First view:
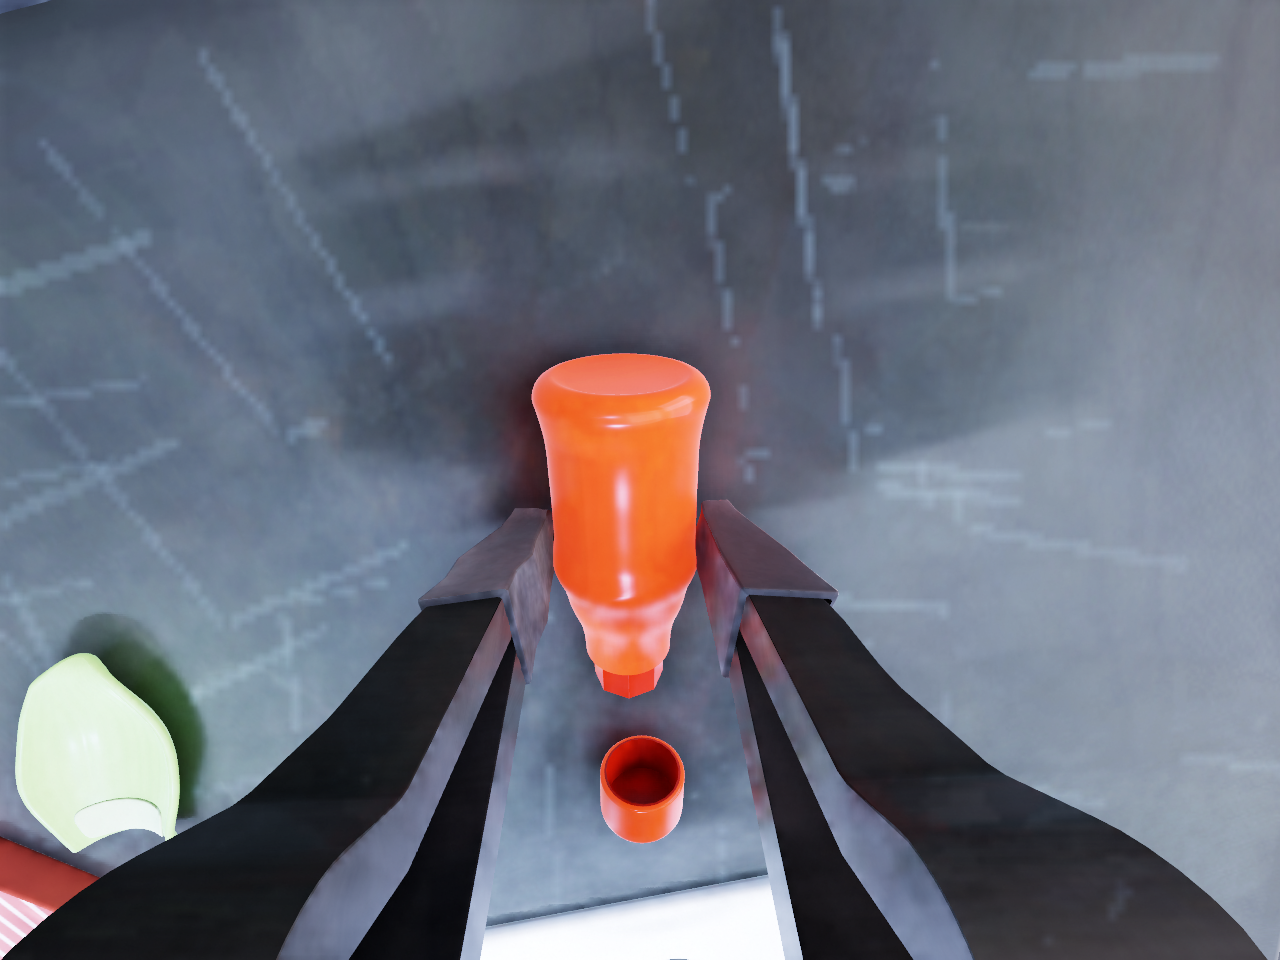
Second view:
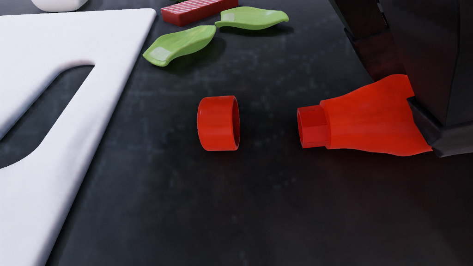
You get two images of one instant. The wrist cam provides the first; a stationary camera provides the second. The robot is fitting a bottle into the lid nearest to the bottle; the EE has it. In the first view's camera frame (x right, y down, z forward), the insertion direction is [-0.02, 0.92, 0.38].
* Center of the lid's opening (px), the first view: [642, 769]
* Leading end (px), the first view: [629, 669]
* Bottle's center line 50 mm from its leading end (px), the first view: [624, 483]
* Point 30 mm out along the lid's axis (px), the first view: [644, 672]
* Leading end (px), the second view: [300, 128]
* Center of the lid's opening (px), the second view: [236, 122]
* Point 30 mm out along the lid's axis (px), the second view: [320, 119]
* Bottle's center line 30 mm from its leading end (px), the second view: [385, 116]
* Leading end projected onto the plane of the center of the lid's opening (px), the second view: [239, 130]
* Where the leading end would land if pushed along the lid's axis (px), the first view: [628, 743]
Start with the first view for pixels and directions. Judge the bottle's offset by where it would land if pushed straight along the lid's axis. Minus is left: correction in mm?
3.6 mm
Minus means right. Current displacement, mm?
3.6 mm
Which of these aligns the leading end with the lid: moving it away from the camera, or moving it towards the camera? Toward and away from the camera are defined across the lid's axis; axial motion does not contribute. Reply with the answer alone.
Towards
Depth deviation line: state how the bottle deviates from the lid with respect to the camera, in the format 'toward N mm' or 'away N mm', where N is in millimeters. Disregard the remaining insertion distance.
away 7.2 mm
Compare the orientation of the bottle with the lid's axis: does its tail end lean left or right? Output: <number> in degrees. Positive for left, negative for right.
1
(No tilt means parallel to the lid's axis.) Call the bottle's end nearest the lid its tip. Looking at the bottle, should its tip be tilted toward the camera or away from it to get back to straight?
toward
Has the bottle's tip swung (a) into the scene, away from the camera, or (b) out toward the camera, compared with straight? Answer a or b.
a
